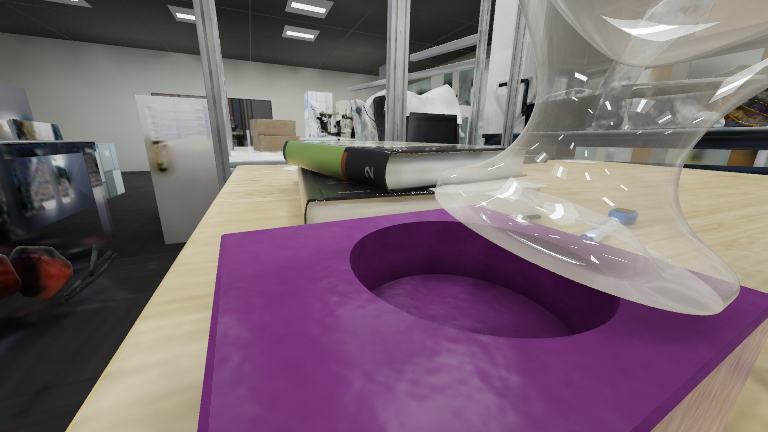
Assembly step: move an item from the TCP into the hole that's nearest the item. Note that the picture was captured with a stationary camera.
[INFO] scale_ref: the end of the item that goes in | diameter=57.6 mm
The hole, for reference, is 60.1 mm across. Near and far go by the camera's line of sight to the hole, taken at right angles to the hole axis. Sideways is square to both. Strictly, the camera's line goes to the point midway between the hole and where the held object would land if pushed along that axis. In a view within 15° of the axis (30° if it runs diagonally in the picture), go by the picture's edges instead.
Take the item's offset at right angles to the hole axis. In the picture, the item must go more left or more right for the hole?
More left
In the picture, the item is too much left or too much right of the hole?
Too much right
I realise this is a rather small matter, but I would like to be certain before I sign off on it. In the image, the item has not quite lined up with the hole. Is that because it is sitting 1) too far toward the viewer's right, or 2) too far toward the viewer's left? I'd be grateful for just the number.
1
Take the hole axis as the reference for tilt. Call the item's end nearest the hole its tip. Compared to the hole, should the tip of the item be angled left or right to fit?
Right.
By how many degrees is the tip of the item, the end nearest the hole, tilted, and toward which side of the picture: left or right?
14° to the left
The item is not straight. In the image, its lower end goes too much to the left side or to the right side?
left
